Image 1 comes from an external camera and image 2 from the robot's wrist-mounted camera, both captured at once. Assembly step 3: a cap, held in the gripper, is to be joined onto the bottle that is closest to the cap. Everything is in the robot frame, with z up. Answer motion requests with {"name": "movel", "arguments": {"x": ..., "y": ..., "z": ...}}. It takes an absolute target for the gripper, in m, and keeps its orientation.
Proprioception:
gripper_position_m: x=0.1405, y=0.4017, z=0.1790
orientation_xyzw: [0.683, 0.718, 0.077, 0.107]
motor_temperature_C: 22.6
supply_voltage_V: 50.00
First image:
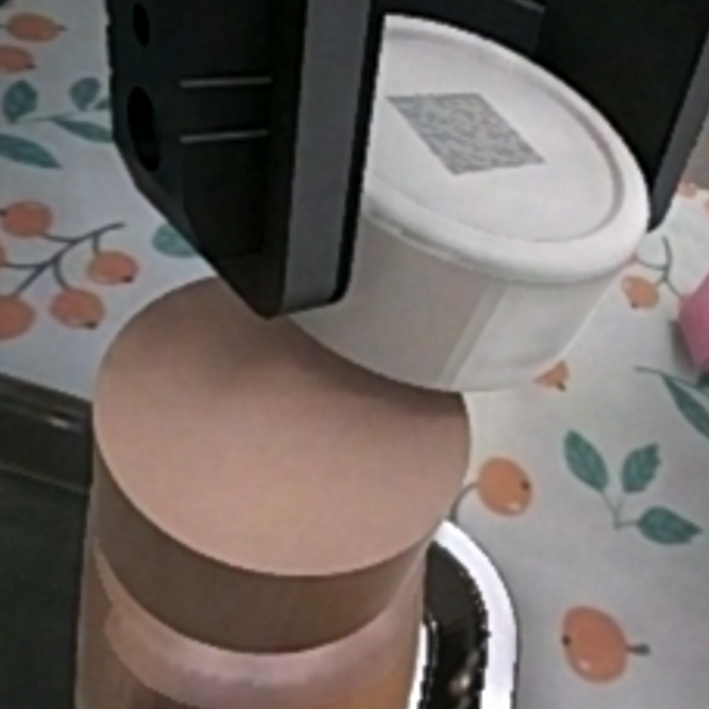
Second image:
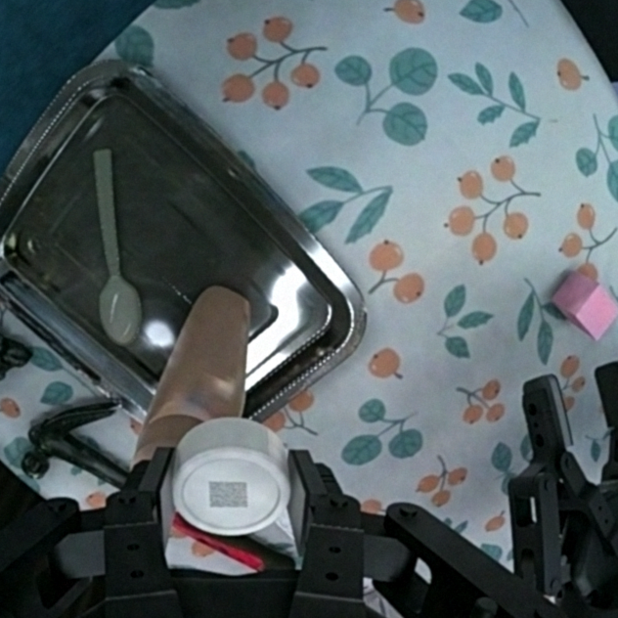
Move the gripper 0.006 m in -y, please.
{"name": "movel", "arguments": {"x": 0.1405, "y": 0.3957, "z": 0.1790}}

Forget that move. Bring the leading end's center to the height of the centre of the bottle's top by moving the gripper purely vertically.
{"name": "movel", "arguments": {"x": 0.1405, "y": 0.4017, "z": 0.1754}}

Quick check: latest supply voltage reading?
50.00 V
